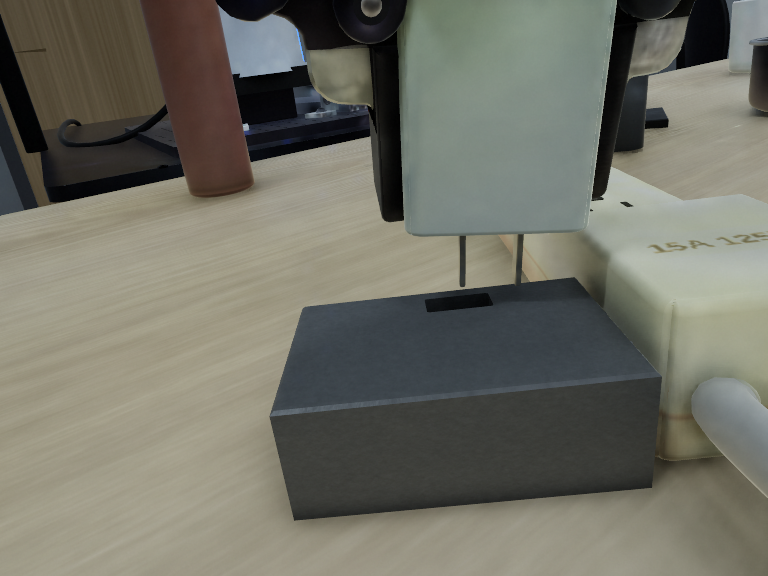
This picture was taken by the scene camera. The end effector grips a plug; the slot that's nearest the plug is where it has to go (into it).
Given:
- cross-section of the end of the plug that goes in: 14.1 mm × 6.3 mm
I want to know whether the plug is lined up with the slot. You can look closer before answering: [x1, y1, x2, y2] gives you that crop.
[340, 20, 670, 350]
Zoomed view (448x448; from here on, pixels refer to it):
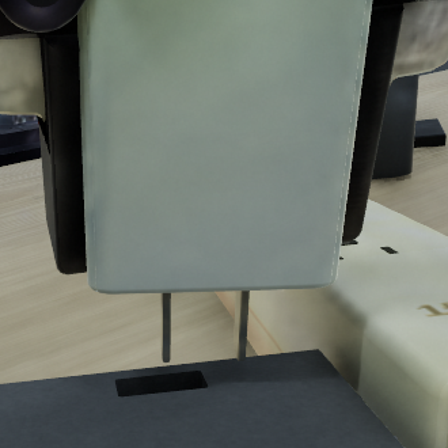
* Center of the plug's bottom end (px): [202, 355]
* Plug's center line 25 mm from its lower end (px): [204, 213]
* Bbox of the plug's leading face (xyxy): [160, 346, 245, 364]
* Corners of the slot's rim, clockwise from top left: [114, 379], [200, 370], [208, 387], [118, 397]
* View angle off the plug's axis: 64 degrees
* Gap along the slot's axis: 3.0 mm
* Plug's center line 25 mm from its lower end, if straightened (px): [195, 211]
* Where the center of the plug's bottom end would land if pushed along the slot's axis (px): [202, 370]

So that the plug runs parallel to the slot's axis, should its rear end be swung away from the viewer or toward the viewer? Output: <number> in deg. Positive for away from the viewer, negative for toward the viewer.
4

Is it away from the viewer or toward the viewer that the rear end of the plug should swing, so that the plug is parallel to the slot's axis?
Away

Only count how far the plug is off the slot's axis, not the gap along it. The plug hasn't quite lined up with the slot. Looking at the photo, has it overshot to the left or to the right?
It has overshot to the right.

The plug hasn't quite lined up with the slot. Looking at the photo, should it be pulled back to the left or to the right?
It should be pulled back to the left.

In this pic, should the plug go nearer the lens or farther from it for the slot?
Nearer

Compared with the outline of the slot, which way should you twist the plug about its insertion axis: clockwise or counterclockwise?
Twist it counterclockwise.

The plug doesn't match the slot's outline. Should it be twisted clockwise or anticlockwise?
anticlockwise

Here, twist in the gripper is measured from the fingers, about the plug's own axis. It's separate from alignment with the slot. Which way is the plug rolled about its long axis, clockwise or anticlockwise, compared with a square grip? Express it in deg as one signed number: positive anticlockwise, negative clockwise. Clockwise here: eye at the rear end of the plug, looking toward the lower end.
-12

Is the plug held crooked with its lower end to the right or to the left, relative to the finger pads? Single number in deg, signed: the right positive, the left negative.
-1

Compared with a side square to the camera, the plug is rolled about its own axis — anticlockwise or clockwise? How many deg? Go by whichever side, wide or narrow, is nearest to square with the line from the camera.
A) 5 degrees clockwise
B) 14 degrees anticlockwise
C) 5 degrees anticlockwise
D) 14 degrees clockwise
C
